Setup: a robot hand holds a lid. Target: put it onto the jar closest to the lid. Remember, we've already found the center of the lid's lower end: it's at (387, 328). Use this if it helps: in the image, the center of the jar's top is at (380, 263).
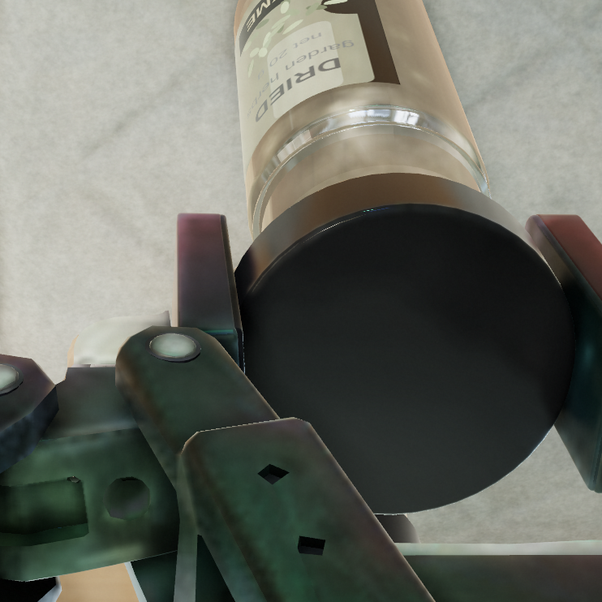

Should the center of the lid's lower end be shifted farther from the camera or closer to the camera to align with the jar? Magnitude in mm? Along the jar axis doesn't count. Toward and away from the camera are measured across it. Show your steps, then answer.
Leading end at (387, 328), jar at (380, 263)
Gap along the axis ≈ 28.4 mm
Pushed straight on, it lands at (361, 206)
Its miss has a component of 59.5 px closer to the camera
Scale that way ≈ 5.36 px/mm
Offset = 59.5 / 5.36 = 11.1 mm
=> 11.1 mm farther
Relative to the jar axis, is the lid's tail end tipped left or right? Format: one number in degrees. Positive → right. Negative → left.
4
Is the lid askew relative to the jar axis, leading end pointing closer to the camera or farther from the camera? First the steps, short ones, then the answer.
Leading end at (387, 328)
10 mm back along its center line: (400, 366)
If it were straight, that would be at (398, 380)
The difference has a component of 12.1 px closer to the camera
At about 6.1 px/mm, that's 12.1 / 6.1 = 2.0 mm
Its tail end leans asin(2.0 / 10) = 12° that way, so its leading end points farther from the camera
=> Farther
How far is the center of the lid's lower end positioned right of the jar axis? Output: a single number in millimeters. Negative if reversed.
-1.0
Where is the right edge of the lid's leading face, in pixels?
(552, 289)
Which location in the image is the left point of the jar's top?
(266, 287)
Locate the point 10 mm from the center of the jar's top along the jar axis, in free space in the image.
(389, 303)
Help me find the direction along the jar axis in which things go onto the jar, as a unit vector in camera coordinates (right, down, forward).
[-0.02, -0.56, 0.83]
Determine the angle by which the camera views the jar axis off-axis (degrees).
37
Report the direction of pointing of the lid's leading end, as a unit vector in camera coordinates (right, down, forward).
[-0.03, -0.37, 0.93]
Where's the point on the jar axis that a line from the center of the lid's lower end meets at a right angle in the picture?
(408, 388)
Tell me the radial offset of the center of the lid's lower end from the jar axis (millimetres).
11.1
